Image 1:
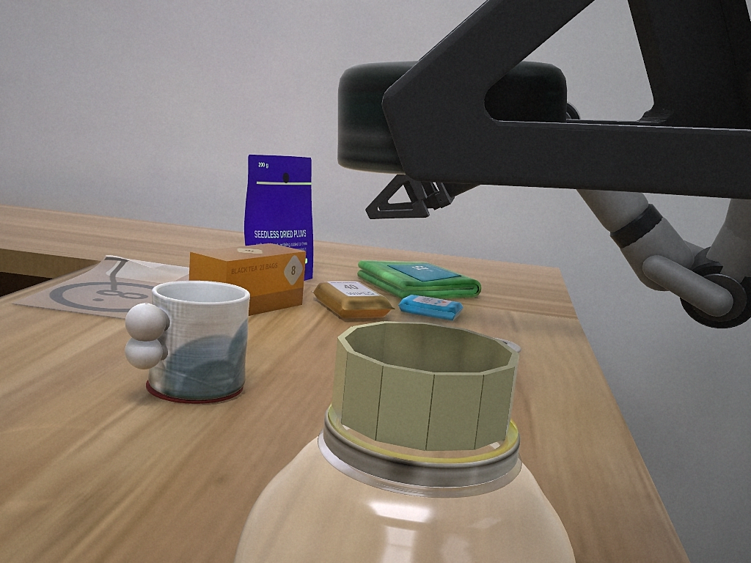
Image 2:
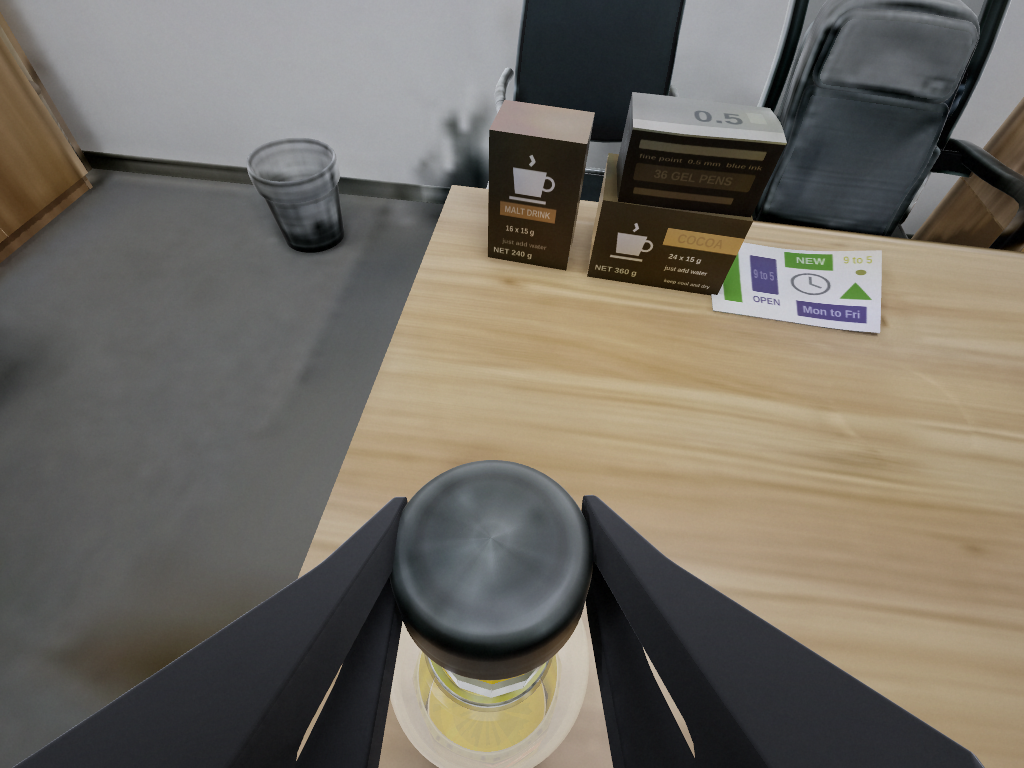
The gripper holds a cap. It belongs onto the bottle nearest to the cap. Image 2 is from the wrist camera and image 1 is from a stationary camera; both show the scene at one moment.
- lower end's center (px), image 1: [449, 164]
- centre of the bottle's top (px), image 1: [428, 345]
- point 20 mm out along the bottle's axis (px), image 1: [439, 245]
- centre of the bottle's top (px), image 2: [493, 615]
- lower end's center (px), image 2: [492, 575]
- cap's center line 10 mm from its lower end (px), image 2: [491, 556]
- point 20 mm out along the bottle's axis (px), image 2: [494, 595]
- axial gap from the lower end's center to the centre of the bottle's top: 35.6 mm
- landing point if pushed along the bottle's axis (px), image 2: [490, 616]
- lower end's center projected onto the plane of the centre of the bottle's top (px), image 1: [429, 346]
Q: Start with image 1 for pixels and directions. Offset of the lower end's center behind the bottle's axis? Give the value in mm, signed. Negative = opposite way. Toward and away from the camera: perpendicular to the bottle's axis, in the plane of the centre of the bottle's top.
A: -0.9
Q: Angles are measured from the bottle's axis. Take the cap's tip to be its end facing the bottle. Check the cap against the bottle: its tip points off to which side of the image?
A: Right
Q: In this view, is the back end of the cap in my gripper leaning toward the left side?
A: Yes
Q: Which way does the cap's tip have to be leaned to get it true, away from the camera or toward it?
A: Toward
